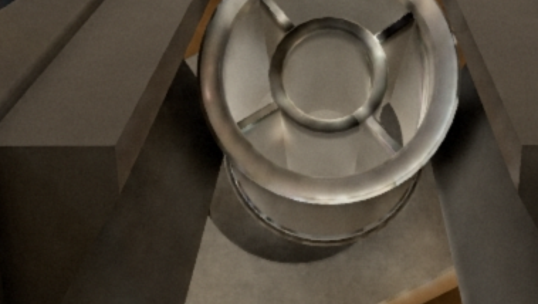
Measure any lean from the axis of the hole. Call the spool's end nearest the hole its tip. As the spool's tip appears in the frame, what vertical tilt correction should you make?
Tip tilted down

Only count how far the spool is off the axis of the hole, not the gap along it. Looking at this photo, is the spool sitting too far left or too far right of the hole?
It's sitting too far right.

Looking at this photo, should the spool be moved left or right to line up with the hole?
It should be moved left.

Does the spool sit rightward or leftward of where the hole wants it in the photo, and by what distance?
Rightward, 3.9 mm
